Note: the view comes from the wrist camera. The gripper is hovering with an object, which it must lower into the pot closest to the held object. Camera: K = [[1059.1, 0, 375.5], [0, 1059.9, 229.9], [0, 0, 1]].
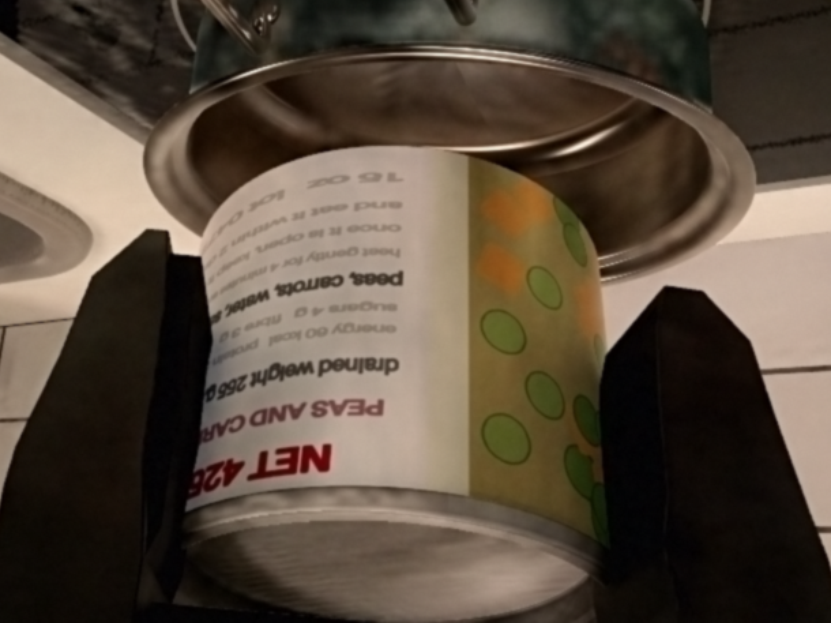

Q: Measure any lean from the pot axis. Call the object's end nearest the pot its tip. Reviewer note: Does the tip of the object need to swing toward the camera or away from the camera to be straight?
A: The tip needs to swing 17° toward the camera.

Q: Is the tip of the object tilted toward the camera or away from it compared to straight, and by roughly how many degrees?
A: Away from the camera, 17°

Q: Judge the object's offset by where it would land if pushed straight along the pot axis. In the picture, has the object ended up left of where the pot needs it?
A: Yes
